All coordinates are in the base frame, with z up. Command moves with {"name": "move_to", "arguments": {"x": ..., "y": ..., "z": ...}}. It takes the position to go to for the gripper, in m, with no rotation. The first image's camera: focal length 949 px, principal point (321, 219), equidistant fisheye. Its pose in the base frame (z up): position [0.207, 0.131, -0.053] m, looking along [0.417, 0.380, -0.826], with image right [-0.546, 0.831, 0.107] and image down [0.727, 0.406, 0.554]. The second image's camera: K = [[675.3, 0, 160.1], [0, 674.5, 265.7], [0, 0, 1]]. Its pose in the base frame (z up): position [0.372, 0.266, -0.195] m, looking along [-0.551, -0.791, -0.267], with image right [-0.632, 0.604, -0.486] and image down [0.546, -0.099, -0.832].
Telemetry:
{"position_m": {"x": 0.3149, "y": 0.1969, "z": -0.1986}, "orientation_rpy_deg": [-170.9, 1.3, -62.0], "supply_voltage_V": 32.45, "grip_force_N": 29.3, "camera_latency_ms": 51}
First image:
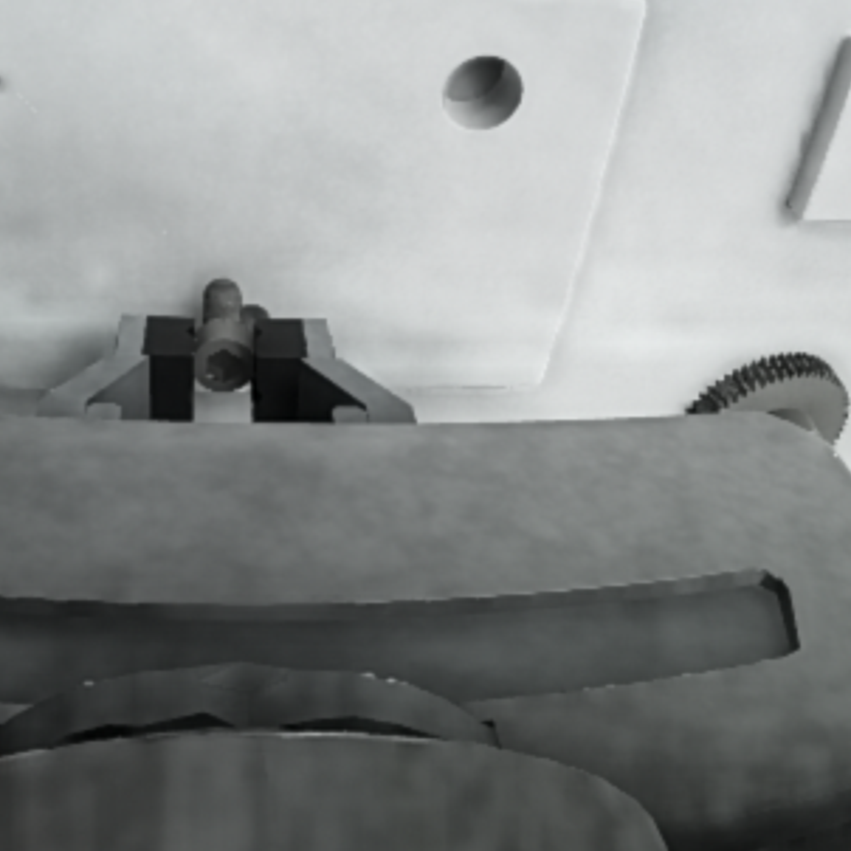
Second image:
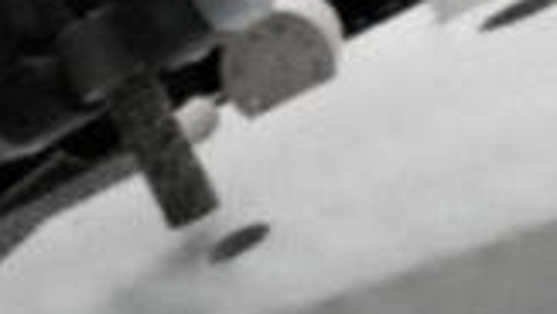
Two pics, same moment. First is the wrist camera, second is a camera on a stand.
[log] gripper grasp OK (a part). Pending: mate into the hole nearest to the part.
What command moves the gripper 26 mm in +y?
{"name": "move_to", "arguments": {"x": 0.3149, "y": 0.2229, "z": -0.1986}}
